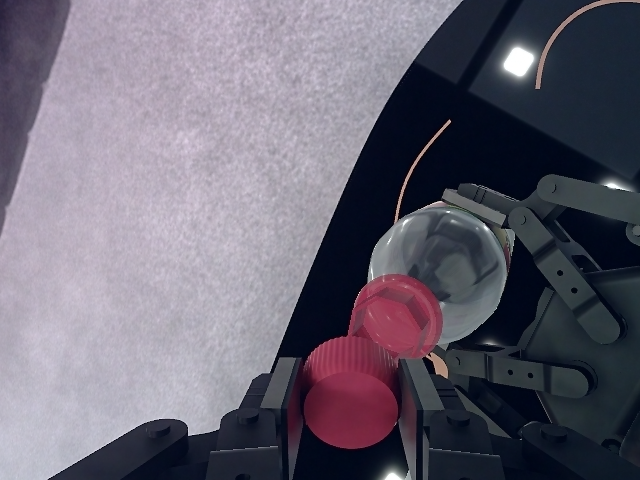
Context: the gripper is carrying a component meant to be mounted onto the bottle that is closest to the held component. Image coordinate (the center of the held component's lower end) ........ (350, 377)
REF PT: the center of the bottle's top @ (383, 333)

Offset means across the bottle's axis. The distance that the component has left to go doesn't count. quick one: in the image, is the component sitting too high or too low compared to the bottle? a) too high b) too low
b

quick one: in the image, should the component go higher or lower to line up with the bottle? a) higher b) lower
a

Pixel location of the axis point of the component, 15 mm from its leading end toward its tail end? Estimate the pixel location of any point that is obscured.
(350, 409)

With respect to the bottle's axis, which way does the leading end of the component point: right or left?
Left

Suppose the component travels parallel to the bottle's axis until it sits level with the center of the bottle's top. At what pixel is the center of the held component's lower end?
(358, 367)

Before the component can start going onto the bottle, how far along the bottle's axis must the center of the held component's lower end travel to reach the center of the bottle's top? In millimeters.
8.6 mm

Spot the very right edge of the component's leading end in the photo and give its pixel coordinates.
(398, 375)

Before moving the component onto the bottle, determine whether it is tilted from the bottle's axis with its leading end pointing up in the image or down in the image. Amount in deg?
Up, 11 degrees

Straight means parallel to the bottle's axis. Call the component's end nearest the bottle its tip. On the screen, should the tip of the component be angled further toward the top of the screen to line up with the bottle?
No

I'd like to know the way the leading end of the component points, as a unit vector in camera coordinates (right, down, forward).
[0.05, -0.35, 0.94]
